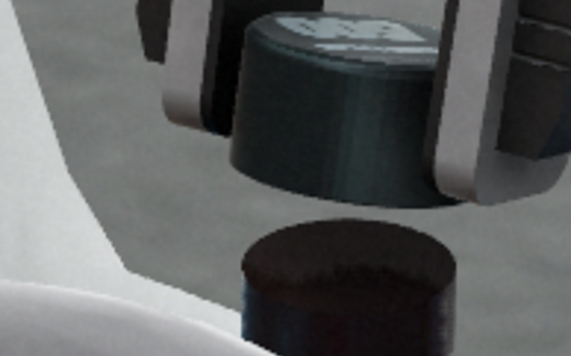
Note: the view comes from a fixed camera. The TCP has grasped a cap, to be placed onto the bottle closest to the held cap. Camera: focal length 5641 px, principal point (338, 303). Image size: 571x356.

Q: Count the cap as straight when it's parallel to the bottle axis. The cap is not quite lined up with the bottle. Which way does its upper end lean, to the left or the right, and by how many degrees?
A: To the right, 7°
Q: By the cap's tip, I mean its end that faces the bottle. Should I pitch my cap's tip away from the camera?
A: Yes.
